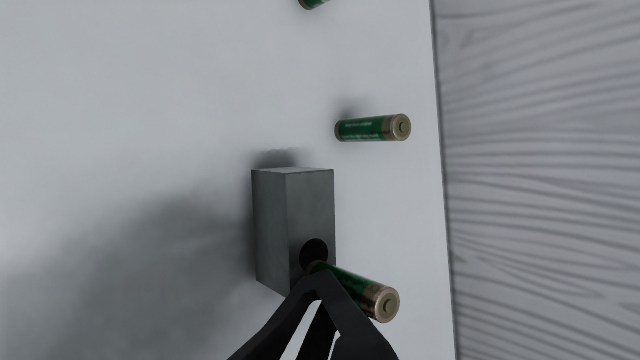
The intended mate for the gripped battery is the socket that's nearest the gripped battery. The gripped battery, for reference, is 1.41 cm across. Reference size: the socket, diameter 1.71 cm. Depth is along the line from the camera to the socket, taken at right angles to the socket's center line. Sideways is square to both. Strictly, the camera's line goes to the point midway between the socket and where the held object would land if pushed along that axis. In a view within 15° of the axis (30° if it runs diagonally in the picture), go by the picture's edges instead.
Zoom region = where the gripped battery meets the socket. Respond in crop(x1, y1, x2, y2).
crop(240, 200, 380, 340)
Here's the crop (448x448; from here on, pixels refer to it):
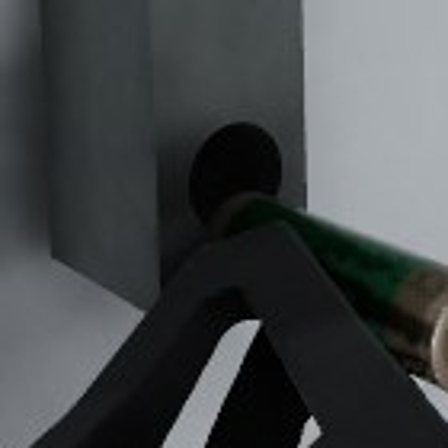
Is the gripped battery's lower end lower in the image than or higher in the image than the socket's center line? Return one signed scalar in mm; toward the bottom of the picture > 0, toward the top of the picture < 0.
7.7
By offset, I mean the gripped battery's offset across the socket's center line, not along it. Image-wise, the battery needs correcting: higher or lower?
Higher
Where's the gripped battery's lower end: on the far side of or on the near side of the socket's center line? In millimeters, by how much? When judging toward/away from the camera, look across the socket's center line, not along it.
4.1 mm to the far side
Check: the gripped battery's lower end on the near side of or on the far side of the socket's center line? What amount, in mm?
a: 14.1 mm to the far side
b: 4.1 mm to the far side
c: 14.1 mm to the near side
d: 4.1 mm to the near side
b
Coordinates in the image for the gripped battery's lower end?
(240, 235)
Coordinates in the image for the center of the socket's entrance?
(236, 178)
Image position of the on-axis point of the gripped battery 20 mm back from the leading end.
(323, 272)
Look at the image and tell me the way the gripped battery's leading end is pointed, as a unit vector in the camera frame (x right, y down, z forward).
[-0.58, -0.06, 0.81]
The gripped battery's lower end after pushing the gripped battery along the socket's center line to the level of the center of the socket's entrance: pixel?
(237, 234)
